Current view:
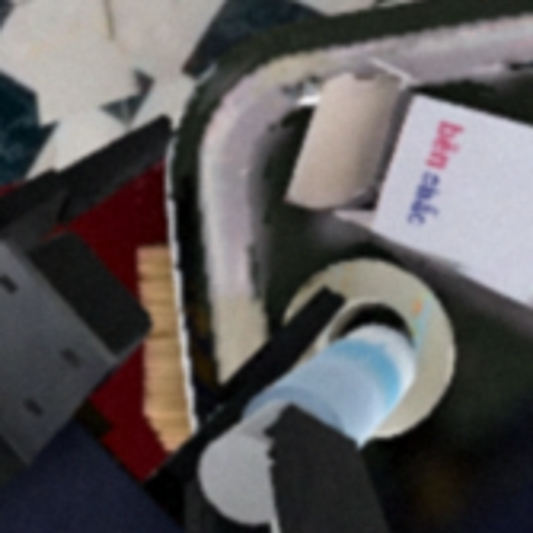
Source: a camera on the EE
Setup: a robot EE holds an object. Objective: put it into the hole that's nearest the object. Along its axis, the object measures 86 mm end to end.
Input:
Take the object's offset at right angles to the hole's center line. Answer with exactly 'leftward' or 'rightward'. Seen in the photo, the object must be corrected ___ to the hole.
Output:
leftward
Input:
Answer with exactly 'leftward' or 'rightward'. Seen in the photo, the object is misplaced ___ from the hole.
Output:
rightward
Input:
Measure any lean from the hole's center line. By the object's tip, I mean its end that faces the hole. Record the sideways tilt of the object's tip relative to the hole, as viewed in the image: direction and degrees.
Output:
Right, 8°
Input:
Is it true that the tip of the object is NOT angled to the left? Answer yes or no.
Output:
yes
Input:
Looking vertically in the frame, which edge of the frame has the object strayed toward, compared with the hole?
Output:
The bottom edge
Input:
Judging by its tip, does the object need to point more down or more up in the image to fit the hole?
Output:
down
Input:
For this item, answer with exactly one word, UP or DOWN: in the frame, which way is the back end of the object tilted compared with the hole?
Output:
DOWN
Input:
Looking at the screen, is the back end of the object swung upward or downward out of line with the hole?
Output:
downward
